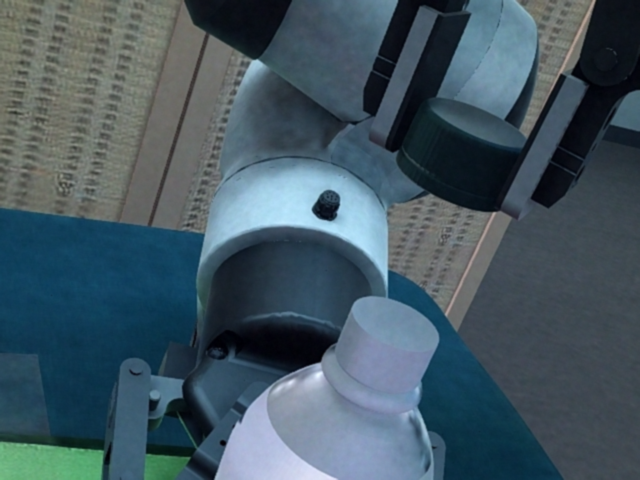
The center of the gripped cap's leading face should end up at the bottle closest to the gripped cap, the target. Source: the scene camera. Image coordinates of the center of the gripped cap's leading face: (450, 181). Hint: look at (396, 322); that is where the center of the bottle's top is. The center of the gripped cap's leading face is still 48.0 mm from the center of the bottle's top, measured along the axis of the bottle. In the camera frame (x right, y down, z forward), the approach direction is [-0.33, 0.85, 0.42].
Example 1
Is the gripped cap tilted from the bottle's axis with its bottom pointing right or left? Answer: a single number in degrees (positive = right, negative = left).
-1
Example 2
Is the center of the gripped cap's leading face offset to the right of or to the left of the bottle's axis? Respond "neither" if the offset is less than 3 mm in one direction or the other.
neither
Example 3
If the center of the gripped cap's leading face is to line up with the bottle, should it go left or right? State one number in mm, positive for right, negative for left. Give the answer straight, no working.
2.0
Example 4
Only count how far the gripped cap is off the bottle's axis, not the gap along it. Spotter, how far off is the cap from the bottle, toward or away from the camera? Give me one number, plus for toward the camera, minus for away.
+6.4 mm
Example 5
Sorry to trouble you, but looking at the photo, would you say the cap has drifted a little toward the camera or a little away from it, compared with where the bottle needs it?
toward
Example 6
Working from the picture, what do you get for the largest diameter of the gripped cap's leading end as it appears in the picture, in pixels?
121 px
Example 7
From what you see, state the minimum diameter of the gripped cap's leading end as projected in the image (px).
39 px
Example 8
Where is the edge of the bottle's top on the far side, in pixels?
(404, 303)
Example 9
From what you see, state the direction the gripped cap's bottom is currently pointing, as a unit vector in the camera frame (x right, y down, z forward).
[-0.34, 0.84, 0.42]
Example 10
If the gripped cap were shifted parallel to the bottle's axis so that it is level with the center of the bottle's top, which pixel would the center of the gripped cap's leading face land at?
(385, 329)
